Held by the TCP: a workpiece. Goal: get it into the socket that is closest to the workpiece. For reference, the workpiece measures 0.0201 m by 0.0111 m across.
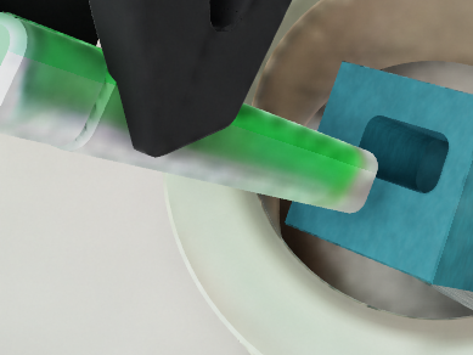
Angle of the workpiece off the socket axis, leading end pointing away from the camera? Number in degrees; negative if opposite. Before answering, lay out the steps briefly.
Leading end at (324, 168)
50 mm back along its center line: (159, 117)
If it were straight, that would be at (93, 96)
The difference has a component of 59.1 px closer to the camera
At about 4.87 px/mm, that's 59.1 / 4.87 = 12.1 mm
Its tail end leans asin(12.1 / 50) = 14° that way, so its leading end points farther from the camera
Answer: 14
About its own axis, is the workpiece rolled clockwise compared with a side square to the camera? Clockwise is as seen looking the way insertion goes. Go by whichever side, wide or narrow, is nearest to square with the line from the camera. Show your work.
Across its leading end, its midline runs from (312, 198) to (336, 138)
Square to the camera, that would run from (314, 199) to (334, 138)
So it's rolled about 4° clockwise
Answer: Yes
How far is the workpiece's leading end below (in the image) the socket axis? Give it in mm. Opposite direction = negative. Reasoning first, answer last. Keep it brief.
Leading end at (324, 168), socket at (400, 153)
Gap along the axis ≈ 20.2 mm
Pushed straight in, it lands at (389, 188)
Its miss has a component of 37.1 px down in the image
Scale that way ≈ 5.24 px/mm
Offset = 37.1 / 5.24 = 7.1 mm
Answer: 7.1
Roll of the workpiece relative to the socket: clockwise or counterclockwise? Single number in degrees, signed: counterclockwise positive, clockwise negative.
-3
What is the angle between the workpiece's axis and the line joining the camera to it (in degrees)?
26
